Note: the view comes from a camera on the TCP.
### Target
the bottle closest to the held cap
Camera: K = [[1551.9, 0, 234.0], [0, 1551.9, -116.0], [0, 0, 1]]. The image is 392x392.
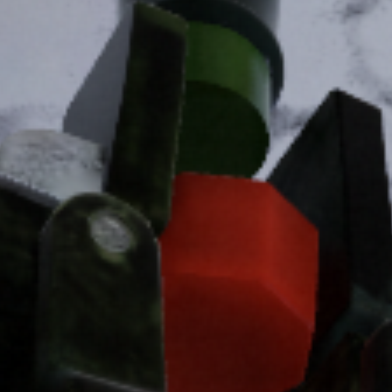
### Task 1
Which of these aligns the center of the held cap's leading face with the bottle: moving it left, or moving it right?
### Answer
left
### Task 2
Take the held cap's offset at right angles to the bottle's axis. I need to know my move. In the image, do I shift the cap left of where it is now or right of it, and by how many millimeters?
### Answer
Left of it, 3.2 mm
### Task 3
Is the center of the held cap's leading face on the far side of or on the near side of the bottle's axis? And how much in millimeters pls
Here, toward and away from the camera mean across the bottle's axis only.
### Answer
1.8 mm to the near side
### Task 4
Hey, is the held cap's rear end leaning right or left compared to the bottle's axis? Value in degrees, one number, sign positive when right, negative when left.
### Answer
-1.1
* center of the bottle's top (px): x=190, y=141
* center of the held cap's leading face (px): x=213, y=249
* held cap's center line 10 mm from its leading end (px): x=209, y=316
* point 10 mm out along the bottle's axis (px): x=187, y=197
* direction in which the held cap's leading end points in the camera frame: [0.03, -0.53, 0.84]
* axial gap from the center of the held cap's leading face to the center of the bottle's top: 20.0 mm
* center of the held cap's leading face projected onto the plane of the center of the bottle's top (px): x=216, y=131
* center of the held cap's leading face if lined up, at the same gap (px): x=184, y=259
